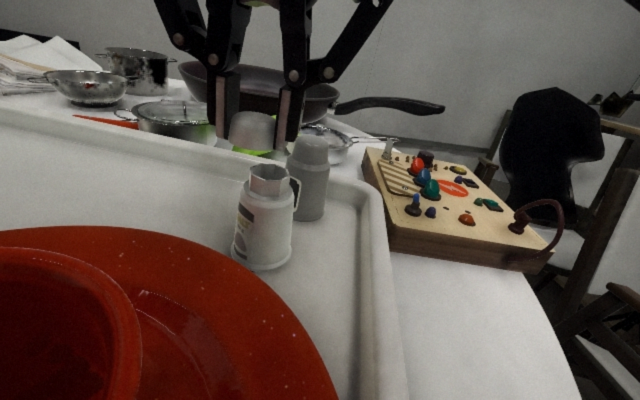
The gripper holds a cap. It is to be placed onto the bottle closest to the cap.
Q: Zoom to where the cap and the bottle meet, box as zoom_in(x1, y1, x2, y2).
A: zoom_in(190, 90, 310, 210)
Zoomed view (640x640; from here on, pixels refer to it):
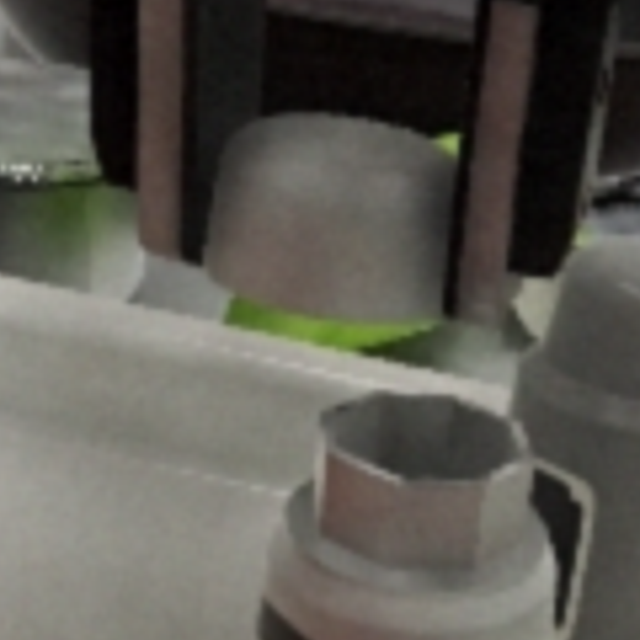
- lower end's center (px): x=341, y=274
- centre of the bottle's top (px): x=427, y=436
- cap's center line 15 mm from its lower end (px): x=351, y=151
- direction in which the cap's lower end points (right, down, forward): [-0.19, 0.86, 0.48]
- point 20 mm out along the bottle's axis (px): x=444, y=278
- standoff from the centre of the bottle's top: 14.2 mm
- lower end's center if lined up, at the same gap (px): x=439, y=326
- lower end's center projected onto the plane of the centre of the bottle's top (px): x=334, y=382
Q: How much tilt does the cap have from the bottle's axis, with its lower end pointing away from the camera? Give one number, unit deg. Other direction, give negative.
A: -1
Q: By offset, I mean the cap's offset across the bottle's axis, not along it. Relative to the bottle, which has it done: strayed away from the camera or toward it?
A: away
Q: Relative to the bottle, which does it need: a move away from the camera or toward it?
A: toward
